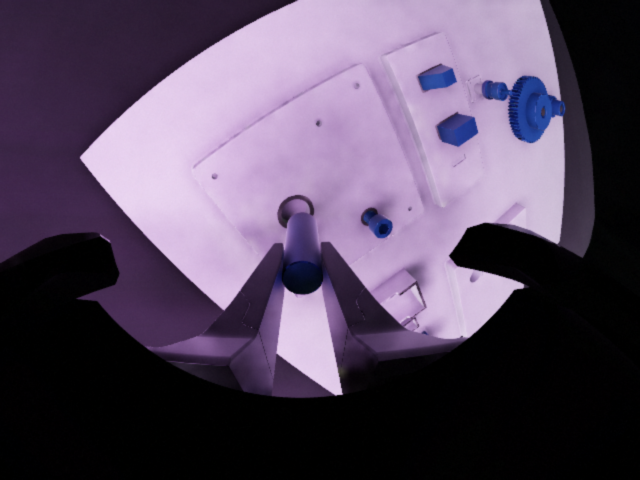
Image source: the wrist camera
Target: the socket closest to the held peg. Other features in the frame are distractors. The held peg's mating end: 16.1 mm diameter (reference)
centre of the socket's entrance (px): (295, 213)
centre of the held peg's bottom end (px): (302, 225)
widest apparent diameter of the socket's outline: 30 px
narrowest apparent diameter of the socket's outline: 26 px
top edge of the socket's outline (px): (295, 199)
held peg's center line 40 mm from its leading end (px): (302, 266)
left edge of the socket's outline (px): (281, 215)
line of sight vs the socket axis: 27 degrees
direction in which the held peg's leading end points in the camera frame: [-0.06, -0.46, 0.89]
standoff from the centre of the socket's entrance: 14.1 mm
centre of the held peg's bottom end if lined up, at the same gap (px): (302, 223)
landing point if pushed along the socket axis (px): (295, 215)
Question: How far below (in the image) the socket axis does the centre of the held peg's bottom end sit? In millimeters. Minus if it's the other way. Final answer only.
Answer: 1.6
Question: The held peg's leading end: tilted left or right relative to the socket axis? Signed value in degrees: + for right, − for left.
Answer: 15
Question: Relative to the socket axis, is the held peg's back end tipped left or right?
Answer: left
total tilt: 15 degrees
